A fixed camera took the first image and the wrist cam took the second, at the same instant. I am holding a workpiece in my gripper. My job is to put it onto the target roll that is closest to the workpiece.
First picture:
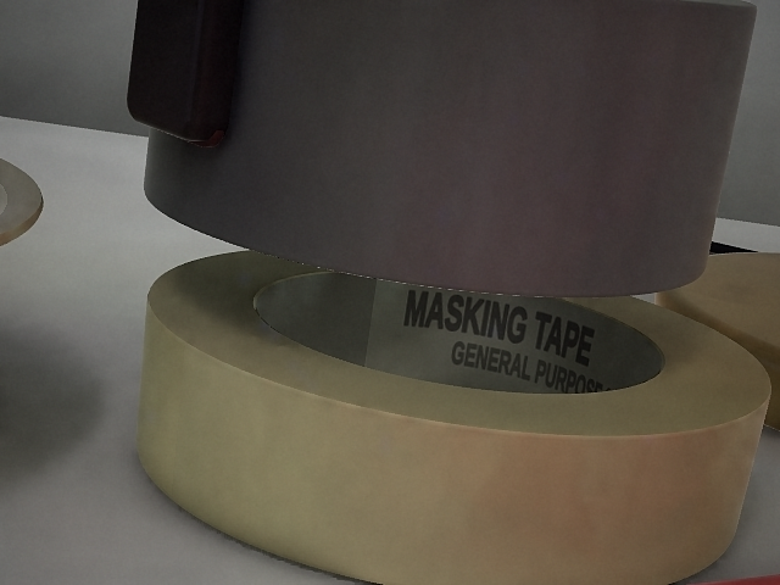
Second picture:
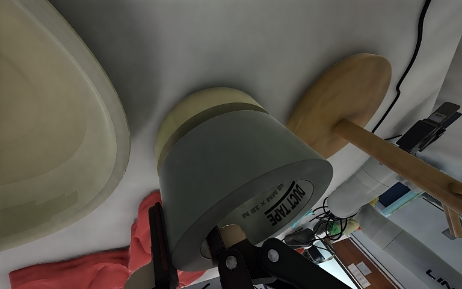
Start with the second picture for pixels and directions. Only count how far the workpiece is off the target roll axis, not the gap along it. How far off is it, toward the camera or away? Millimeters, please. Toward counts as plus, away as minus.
+9.8 mm
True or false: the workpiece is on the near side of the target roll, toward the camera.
True
